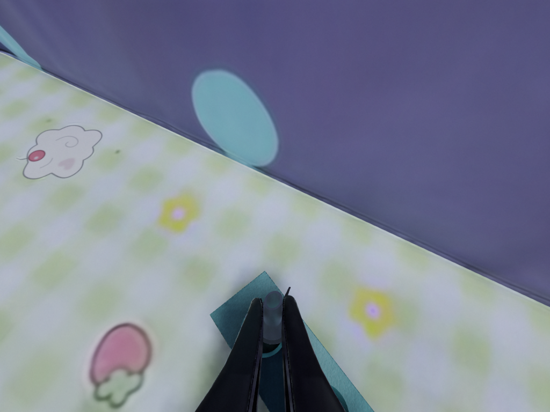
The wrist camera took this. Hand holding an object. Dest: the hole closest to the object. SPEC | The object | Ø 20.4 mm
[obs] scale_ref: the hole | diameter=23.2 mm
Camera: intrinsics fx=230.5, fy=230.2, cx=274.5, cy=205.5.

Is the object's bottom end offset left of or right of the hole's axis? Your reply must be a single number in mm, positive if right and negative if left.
4

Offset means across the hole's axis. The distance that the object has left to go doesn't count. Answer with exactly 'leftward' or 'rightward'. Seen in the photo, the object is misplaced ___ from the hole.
rightward

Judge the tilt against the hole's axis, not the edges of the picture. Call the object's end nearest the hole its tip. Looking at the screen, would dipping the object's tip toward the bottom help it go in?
No

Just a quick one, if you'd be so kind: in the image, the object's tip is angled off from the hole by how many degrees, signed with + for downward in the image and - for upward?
+5°

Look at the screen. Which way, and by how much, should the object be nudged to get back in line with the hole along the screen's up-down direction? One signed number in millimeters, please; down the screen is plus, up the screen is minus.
+4 mm

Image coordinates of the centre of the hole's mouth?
[263, 330]

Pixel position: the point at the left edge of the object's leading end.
[252, 321]

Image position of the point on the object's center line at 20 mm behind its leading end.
[272, 313]

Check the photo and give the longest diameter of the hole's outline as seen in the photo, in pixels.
53

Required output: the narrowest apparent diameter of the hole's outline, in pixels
46

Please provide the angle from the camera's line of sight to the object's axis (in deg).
8

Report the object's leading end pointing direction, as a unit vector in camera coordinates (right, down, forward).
[-0.01, 0.57, 0.82]

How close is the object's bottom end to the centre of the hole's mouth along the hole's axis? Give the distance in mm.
Can't tell exactly when looking along the axis: roughly 0 to 12 mm. A look from the side would help.

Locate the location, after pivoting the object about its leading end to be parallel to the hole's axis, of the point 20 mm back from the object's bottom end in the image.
[273, 318]

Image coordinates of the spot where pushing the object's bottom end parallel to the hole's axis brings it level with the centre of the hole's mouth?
[272, 321]

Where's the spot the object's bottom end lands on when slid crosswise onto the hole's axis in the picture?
[263, 330]
